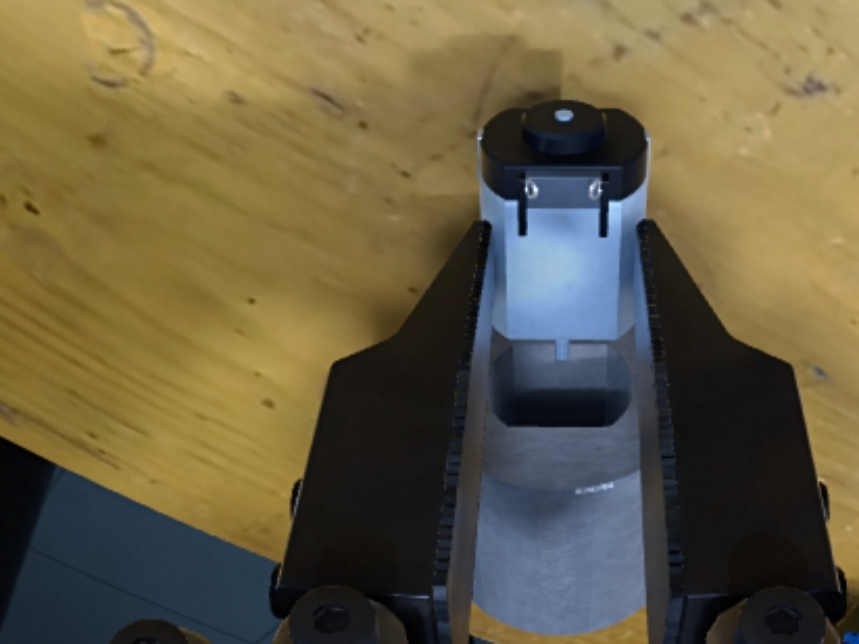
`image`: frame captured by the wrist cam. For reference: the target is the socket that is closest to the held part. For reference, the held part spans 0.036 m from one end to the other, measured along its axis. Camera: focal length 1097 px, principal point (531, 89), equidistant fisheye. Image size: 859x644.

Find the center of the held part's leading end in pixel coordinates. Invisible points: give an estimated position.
(561, 357)

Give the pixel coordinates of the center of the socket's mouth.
(559, 384)

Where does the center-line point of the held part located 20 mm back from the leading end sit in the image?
(563, 231)

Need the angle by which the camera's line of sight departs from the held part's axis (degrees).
50.8

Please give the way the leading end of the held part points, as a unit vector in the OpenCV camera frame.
[0.01, 0.90, 0.43]

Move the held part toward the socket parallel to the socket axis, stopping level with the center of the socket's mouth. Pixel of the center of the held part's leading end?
(562, 400)

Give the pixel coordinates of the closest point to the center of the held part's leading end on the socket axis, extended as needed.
(559, 340)

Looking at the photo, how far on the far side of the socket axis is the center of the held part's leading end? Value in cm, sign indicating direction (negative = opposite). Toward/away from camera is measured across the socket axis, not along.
-0.31

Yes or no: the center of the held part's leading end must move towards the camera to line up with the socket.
No

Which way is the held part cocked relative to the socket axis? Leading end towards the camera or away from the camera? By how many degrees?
7.4° towards

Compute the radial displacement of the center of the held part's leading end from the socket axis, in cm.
0.31
